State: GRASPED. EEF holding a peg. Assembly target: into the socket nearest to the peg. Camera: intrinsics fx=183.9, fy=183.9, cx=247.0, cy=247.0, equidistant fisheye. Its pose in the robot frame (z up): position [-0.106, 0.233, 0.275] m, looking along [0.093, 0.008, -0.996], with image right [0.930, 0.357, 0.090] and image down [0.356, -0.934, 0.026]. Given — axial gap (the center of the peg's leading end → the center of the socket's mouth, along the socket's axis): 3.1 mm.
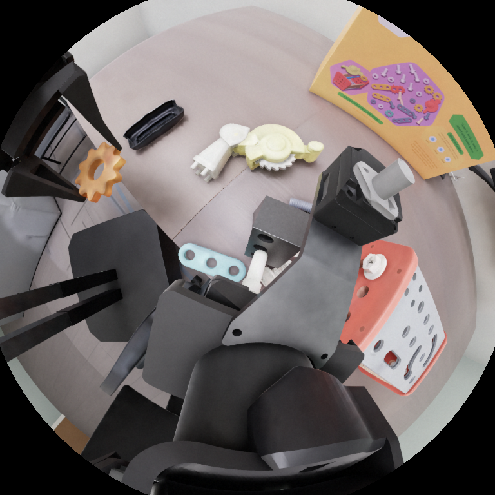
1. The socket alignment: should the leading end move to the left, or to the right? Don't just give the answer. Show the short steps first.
Leading end at (261, 252), socket at (260, 248)
Gap along the axis ≈ 3.1 mm
Pushed straight in, it lands at (262, 250)
Its miss has a component of 2.9 px to the right
Scale that way ≈ 0.94 px/mm
Offset = 2.9 / 0.94 = 3.1 mm
=> Left
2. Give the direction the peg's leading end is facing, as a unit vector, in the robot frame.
[0.04, 0.85, -0.53]
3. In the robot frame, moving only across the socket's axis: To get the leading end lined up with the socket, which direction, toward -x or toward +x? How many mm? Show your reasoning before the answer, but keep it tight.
Move to the right ≈ -3.1 mm, along [0.99, -0.02, 0.17]
Move away from the viewer ≈ -3.3 mm, along [0.15, -0.33, -0.93]
x: -3.1 × 0.99 + -3.3 × 0.15 = -3.6 mm
=> 3.6 mm -x
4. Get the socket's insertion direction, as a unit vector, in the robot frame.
[0.07, 0.95, -0.32]
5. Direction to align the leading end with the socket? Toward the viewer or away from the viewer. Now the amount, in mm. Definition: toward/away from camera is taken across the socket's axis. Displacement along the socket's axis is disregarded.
Can't tell exactly from this view: somewhere between 10.0 mm toward and 3.0 mm away. I'd look again from closer, or from another side.
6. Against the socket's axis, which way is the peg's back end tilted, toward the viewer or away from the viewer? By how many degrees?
13° toward
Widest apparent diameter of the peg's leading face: 13 px
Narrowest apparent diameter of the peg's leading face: 7 px
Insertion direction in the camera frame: [0.37, -0.87, 0.33]
